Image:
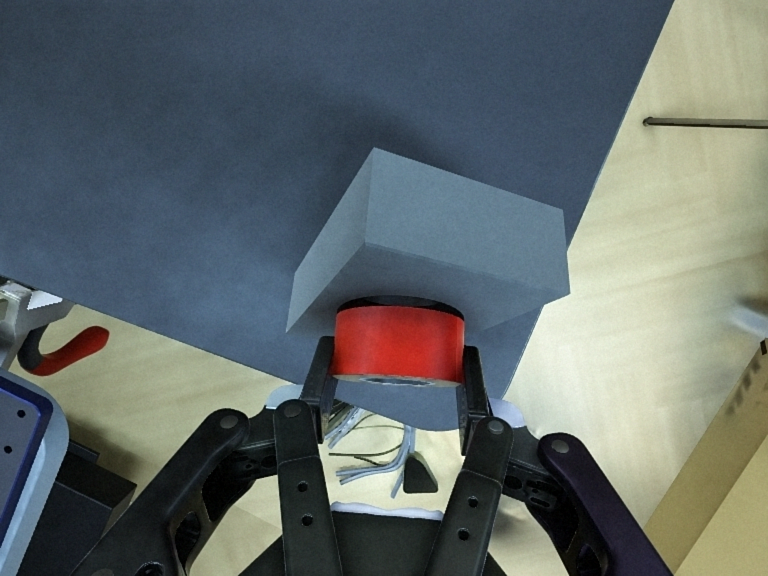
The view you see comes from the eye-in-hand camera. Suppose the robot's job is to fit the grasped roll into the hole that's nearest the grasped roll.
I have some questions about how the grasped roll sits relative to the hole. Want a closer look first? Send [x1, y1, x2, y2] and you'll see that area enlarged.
[310, 200, 580, 470]
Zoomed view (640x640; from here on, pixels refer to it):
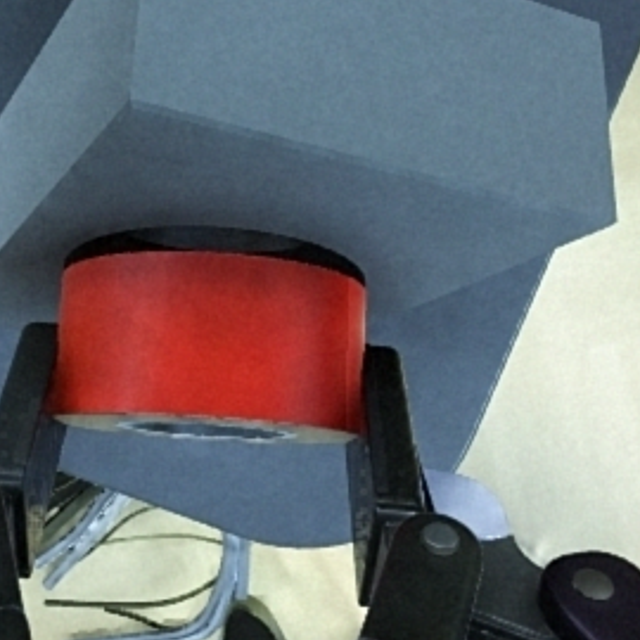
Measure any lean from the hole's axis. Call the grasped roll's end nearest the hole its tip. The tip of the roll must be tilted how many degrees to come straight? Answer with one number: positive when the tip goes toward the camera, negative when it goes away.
-6.3°
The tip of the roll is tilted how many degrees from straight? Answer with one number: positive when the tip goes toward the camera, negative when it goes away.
+6.3°
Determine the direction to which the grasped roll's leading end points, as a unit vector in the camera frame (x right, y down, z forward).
[0.06, -0.96, 0.27]
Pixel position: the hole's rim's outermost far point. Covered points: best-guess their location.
(211, 321)
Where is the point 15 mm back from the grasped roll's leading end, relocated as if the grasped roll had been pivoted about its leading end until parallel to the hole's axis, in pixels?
(208, 371)
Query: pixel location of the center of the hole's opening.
(213, 280)
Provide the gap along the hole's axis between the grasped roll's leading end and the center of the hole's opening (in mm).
3
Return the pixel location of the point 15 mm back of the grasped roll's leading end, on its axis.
(208, 373)
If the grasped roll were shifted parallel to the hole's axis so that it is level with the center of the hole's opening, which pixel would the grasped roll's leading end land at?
(214, 270)
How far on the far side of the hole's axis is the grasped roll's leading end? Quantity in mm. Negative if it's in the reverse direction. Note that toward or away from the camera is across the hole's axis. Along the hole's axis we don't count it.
-5
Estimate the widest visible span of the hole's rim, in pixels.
303
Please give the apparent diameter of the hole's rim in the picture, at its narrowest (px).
94
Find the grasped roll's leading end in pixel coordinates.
(213, 285)
